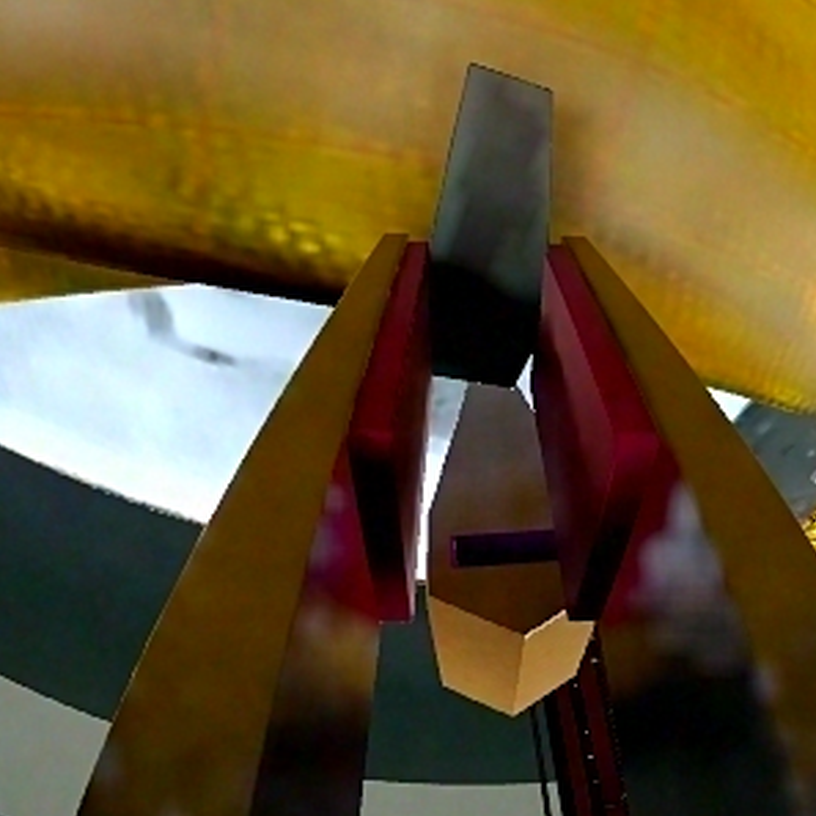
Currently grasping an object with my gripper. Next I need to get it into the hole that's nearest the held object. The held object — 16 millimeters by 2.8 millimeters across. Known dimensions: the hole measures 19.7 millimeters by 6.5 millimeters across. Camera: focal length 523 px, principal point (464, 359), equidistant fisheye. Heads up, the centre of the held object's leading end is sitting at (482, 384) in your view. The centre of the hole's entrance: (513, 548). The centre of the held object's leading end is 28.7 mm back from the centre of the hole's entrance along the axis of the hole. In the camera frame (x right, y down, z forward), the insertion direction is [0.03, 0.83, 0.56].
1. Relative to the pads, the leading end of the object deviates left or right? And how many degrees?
left, 2°
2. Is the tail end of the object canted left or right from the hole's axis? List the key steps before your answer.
Leading end at (482, 384)
30 mm back along its center line: (496, 174)
If it were straight, that would be at (478, 178)
The difference has a component of 17.7 px right
At about 8.35 px/mm, that's 17.7 / 8.35 = 2.1 mm
Its tail end leans asin(2.1 / 30) = 4° that way, so its leading end points left
So: right
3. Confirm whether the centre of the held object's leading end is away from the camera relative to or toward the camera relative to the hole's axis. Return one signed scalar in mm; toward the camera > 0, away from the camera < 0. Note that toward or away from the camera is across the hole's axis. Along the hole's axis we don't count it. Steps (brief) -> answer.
Leading end at (482, 384), hole at (513, 548)
Gap along the axis ≈ 28.7 mm
Pushed straight in, it lands at (483, 510)
Its miss has a component of 36.6 px away from the camera
Scale that way ≈ 4.46 px/mm
Offset = 36.6 / 4.46 = 8.2 mm
So: -8.2
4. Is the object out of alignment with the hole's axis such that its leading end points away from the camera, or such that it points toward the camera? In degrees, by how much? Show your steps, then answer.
If it were straight, the object would be seen about 53° from end-on
It's seen about 58° from end-on
Its tail end leans 58 - 53 = 5° away from the camera, so its leading end points toward the camera
So: toward, 5°
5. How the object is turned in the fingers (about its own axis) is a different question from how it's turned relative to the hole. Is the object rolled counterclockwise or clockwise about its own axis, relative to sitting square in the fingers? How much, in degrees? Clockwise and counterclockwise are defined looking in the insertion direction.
counterclockwise, 1°
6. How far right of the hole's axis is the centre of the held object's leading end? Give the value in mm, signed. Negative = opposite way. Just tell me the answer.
-5.4
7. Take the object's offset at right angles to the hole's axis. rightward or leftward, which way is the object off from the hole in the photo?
leftward
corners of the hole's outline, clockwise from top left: (455, 536), (567, 528), (573, 558), (456, 567)
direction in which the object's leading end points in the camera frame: [-0.04, 0.87, 0.50]
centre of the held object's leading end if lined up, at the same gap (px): (520, 421)
